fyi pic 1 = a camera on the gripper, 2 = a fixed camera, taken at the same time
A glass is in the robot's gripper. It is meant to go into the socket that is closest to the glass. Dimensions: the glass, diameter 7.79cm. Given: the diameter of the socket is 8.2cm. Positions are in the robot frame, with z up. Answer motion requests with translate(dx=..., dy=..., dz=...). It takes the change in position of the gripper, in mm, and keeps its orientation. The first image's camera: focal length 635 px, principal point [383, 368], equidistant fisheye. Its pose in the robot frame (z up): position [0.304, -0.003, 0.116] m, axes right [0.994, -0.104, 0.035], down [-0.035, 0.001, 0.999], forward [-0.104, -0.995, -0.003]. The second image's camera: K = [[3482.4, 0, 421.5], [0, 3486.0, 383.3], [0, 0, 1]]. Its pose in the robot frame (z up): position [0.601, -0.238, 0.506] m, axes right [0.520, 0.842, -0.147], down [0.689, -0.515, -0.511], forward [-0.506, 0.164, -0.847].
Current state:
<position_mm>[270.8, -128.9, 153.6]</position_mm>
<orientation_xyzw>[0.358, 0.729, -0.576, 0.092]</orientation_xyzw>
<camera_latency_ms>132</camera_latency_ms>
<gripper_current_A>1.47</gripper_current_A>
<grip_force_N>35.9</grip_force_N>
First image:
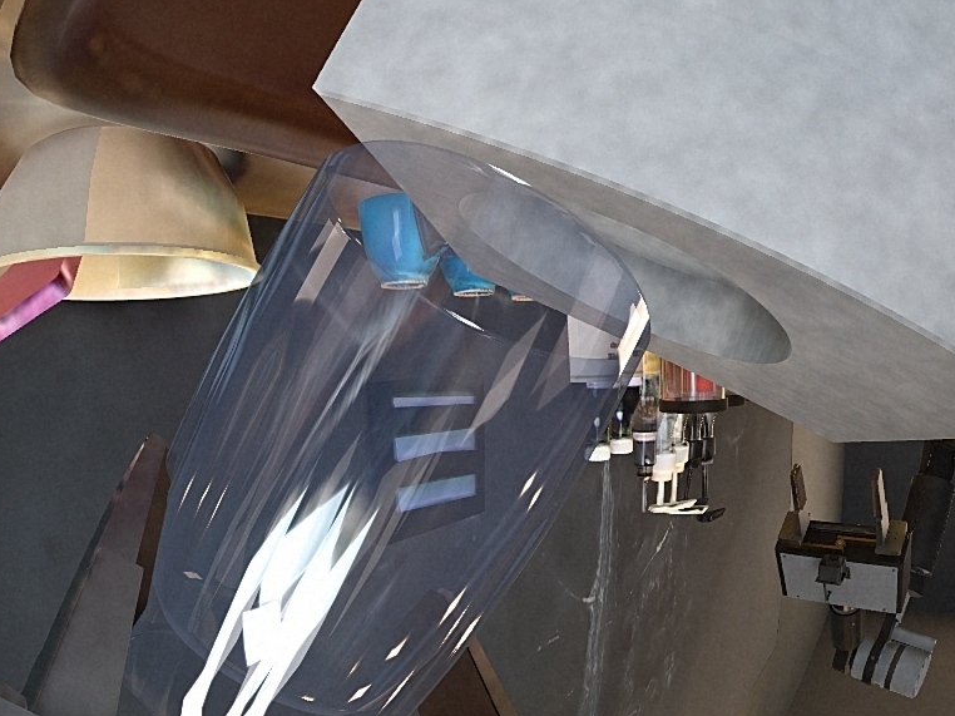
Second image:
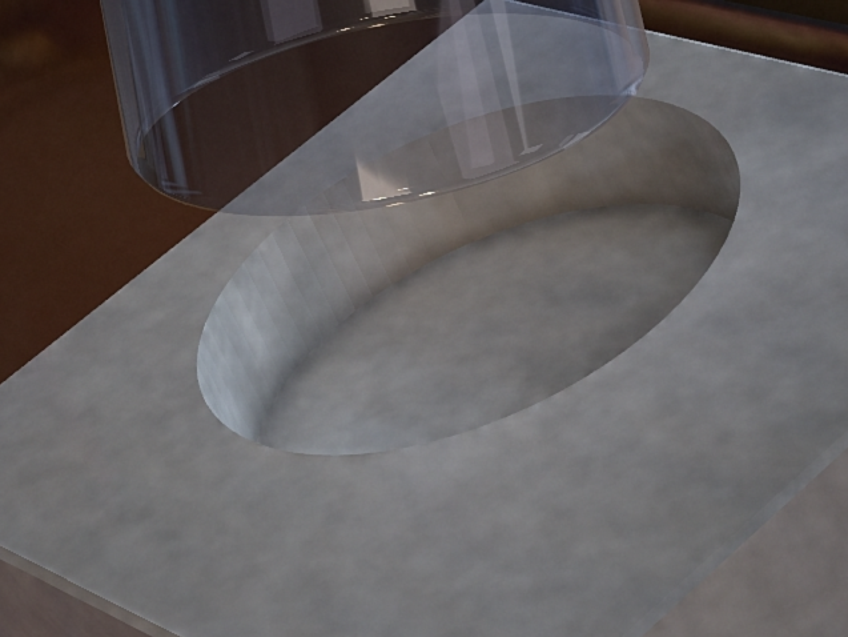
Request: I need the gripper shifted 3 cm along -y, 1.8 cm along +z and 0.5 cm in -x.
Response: translate(dx=-5.0, dy=-30.0, dz=18.0)
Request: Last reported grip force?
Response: 35.9 N
